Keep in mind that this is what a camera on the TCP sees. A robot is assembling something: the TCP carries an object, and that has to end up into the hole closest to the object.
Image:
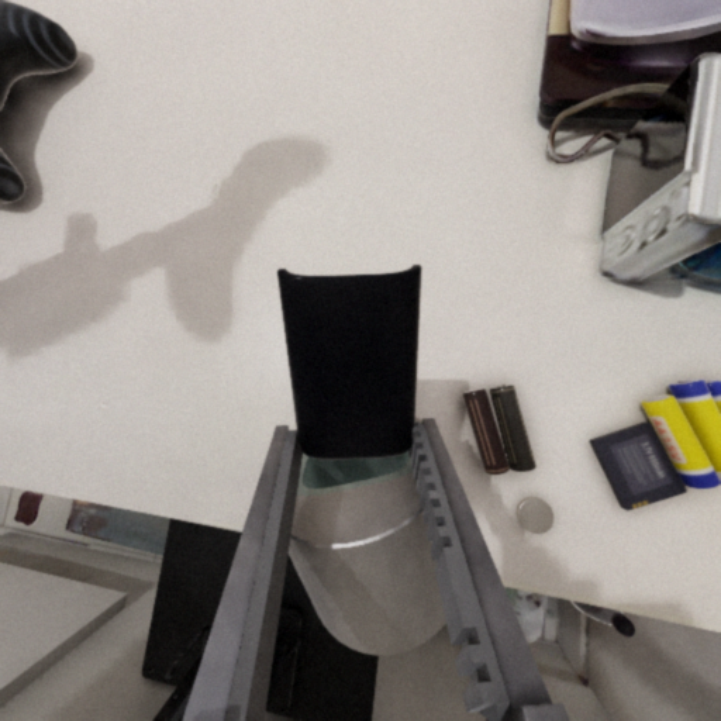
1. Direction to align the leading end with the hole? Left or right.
Left
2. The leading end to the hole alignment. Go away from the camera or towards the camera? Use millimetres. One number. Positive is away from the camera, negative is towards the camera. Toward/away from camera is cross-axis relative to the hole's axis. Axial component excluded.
8
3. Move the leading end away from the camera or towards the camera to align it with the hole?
Away
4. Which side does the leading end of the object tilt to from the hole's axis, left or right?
Left
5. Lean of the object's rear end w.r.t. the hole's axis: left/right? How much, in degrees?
Right, 12°
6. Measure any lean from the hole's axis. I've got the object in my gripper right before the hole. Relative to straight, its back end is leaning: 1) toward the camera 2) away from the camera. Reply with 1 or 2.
1
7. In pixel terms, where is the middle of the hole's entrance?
(354, 459)
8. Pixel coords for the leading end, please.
(356, 446)
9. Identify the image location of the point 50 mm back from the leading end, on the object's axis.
(350, 289)
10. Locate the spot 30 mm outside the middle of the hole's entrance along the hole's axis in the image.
(332, 387)
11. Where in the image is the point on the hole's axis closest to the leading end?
(347, 435)
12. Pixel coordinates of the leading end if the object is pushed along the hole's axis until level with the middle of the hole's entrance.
(364, 471)
